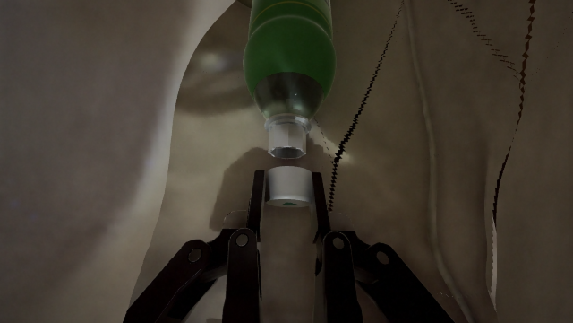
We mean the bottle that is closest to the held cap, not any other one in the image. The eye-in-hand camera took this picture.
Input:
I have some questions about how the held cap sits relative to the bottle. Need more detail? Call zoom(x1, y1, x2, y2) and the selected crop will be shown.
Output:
zoom(230, 120, 330, 220)
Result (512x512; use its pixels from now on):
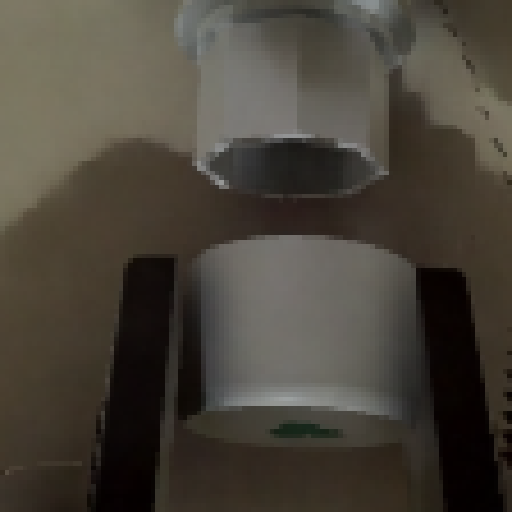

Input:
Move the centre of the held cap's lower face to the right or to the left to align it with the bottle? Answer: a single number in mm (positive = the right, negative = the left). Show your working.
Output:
Leading end at (303, 279), bottle at (290, 170)
Gap along the axis ≈ 12.9 mm
Pushed straight on, it lands at (306, 184)
Its miss has a component of 16.5 px to the right
Scale that way ≈ 7.63 px/mm
Offset = 16.5 / 7.63 = 2.2 mm
Answer: -2.2

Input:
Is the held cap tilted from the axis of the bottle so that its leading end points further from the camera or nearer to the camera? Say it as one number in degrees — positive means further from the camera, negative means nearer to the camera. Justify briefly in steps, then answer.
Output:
If it were straight, the held cap would be seen about 77° from end-on
It's seen about 71° from end-on
Its back end leans 77 - 71 = 6° nearer to the camera, so its leading end points further from the camera
Answer: 6

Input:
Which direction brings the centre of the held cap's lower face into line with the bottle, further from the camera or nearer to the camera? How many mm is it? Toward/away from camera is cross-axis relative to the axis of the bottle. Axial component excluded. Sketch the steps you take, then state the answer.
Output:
Leading end at (303, 279), bottle at (290, 170)
Gap along the axis ≈ 12.9 mm
Pushed straight on, it lands at (306, 184)
Its miss has a component of 13.8 px further from the camera
Scale that way ≈ 2.6 px/mm
Offset = 13.8 / 2.6 = 5.3 mm
Answer: 5.3 mm nearer

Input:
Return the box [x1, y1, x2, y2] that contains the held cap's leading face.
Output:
[187, 235, 420, 315]

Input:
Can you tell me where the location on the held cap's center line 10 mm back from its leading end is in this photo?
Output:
(300, 356)

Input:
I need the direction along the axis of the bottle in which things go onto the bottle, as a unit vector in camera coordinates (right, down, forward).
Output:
[0.03, -0.95, 0.30]

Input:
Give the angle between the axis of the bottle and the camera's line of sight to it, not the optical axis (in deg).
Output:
70
